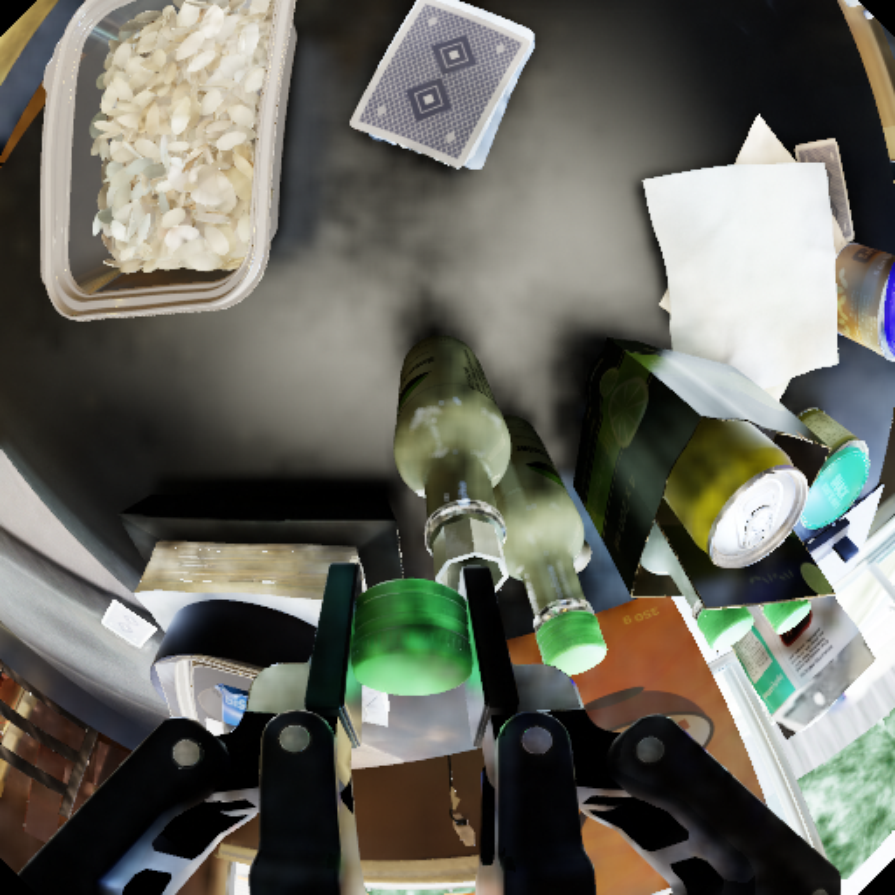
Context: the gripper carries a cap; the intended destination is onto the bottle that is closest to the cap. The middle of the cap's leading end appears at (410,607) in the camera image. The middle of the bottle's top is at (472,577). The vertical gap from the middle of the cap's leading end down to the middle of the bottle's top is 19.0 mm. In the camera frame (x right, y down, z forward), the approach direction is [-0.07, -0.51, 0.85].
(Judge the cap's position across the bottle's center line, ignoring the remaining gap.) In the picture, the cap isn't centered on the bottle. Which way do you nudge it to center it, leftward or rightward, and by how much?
Rightward, 15.8 mm

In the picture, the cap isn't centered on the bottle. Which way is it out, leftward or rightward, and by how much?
Leftward, 15.8 mm

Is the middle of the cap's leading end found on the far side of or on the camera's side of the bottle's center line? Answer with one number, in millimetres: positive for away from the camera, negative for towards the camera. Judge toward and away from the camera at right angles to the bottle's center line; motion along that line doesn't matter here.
-13.5

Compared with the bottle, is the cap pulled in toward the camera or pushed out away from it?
Pulled in

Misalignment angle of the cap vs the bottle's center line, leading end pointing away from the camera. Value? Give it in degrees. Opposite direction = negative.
-5

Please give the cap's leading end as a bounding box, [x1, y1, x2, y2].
[353, 574, 467, 633]

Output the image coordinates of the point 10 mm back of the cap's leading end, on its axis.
(411,646)

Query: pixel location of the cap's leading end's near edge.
(403,574)

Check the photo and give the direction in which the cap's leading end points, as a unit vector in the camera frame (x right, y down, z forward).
[-0.06, -0.59, 0.81]

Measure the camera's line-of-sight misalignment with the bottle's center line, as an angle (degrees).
49

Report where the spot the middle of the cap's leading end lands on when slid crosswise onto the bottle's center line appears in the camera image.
(480,633)

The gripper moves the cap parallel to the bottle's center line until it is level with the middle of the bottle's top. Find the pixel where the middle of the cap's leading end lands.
(410,548)
